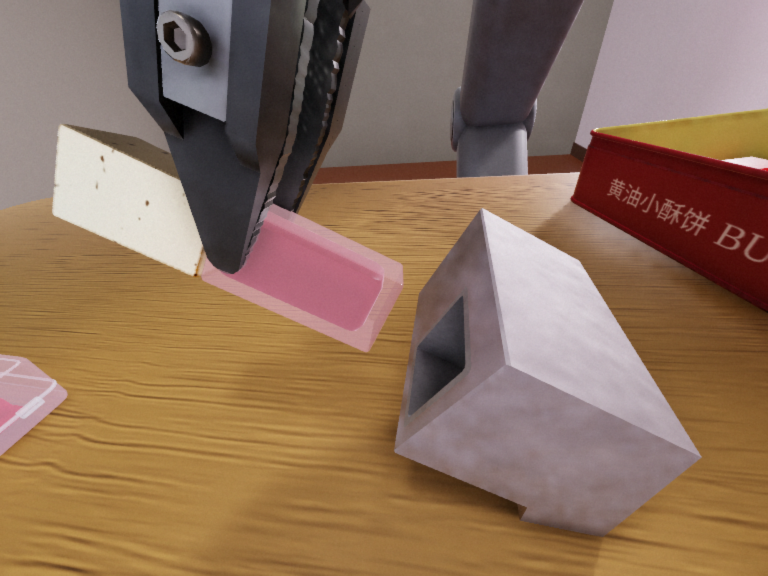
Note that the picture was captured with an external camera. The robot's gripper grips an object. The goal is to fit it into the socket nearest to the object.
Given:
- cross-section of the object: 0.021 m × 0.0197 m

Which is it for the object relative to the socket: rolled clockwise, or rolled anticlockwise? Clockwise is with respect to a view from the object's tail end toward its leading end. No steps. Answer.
anticlockwise

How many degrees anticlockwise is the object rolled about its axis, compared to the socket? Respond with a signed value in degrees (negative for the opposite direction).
+20

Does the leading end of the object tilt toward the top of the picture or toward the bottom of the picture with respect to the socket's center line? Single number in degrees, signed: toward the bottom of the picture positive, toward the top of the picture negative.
-1

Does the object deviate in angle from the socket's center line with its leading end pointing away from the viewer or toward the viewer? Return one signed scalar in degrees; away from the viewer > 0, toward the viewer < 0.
-1

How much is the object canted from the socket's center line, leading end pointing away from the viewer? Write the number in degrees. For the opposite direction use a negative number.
-1

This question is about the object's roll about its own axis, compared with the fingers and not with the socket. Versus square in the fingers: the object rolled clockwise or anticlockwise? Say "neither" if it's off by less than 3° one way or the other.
anticlockwise

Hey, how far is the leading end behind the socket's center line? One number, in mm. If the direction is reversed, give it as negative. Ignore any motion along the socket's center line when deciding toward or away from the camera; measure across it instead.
+6.9

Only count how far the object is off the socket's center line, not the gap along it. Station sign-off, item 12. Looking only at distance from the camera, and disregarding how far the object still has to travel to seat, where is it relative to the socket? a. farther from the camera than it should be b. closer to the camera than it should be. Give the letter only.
a

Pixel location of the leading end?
(387, 306)

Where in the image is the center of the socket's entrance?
(435, 355)

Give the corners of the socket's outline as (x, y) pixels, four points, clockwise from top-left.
(463, 293), (465, 368), (407, 418), (417, 346)

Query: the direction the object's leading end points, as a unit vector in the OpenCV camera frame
[0.90, 0.42, 0.10]

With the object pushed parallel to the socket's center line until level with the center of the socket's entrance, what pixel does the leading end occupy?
(437, 330)

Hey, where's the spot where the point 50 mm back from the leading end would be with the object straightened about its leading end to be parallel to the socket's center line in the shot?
(213, 223)

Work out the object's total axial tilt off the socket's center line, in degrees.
1°
